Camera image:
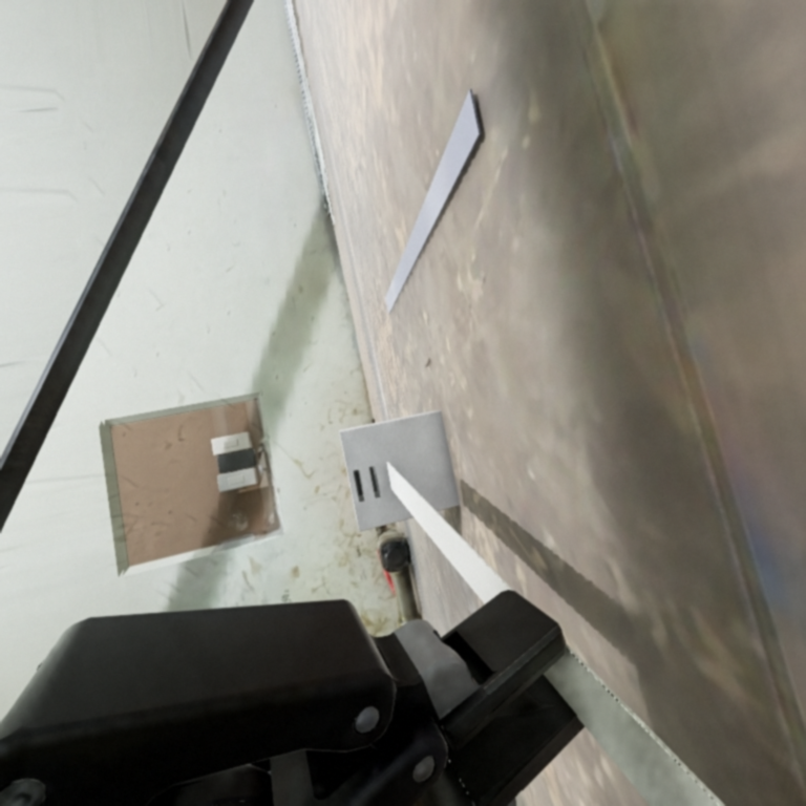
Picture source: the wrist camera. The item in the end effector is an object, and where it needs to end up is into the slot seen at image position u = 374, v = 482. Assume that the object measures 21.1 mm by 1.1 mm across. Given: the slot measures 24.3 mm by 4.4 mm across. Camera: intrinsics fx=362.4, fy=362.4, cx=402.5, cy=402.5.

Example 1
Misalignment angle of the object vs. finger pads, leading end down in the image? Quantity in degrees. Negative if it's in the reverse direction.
0

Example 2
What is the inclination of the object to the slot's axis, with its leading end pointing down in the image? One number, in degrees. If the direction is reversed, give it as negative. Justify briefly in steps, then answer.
Leading end at [389, 475]
50 mm back along its center line: [412, 500]
If it were straight, that would be at [402, 488]
The difference has a component of 13.3 px down in the image
At about 1.73 px/mm, that's 13.3 / 1.73 = 7.7 mm
Its rear end leans asin(7.7 / 50) = 9° that way, so its leading end points up in the image
Answer: -9

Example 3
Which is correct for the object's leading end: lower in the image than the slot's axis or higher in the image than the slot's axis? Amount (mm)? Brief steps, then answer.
Leading end at [389, 475], slot at [374, 482]
Gap along the axis ≈ 21.0 mm
Pushed straight in, it lands at [385, 471]
Its miss has a component of 10.2 px up in the image
Scale that way ≈ 1.31 px/mm
Offset = 10.2 / 1.31 = 7.8 mm
Answer: higher, 7.8 mm

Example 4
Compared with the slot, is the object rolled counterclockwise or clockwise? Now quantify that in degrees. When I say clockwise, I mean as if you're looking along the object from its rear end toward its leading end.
0°

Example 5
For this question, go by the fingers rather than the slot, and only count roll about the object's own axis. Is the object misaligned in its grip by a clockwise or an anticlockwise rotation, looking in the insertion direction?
Clockwise

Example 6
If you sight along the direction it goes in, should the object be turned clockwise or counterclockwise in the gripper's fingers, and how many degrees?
Counterclockwise, 9 degrees

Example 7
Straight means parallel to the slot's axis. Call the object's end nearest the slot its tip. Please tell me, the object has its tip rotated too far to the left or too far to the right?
Too far to the left.

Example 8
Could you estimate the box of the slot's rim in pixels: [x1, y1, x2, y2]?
[369, 465, 380, 498]

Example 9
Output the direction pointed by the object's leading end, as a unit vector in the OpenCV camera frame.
[-0.30, -0.11, 0.95]
